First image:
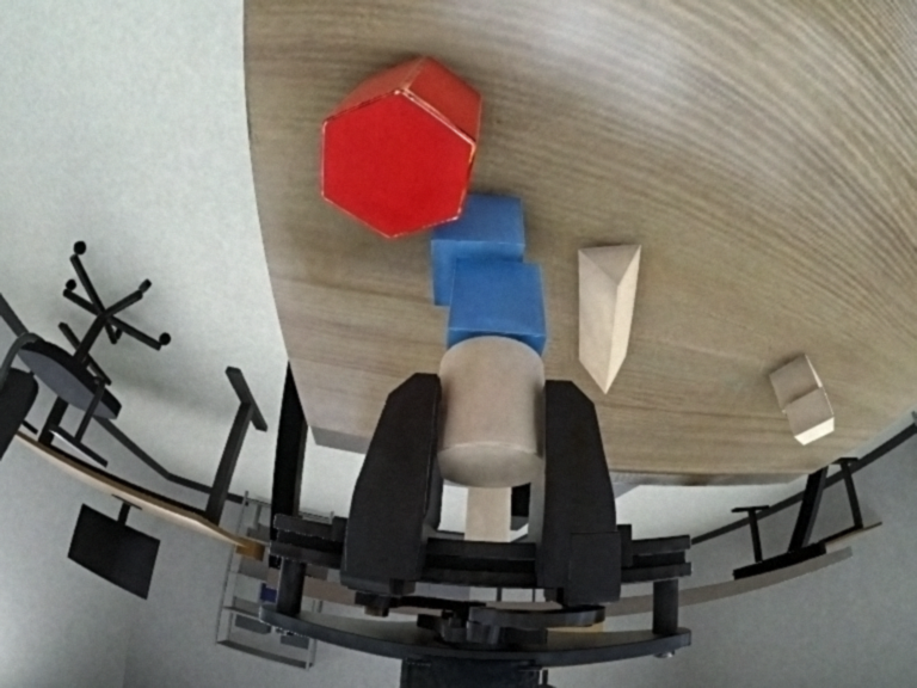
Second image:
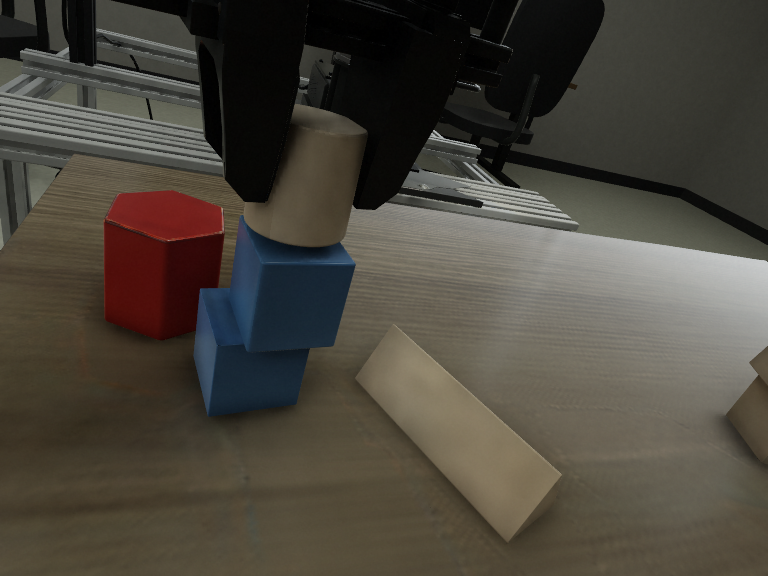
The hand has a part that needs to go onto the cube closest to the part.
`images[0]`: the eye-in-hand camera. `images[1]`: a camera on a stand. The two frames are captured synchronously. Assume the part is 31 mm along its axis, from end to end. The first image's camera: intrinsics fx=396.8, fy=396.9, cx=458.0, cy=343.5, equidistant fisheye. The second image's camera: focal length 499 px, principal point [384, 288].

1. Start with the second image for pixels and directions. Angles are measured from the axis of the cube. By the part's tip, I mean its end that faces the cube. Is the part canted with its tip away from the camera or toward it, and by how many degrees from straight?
Tip toward the camera, 2°
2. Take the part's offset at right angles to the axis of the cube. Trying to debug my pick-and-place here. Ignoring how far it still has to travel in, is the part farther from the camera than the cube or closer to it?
Farther
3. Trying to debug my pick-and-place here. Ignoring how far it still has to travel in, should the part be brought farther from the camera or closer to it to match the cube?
Closer
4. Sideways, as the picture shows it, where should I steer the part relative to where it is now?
Further right
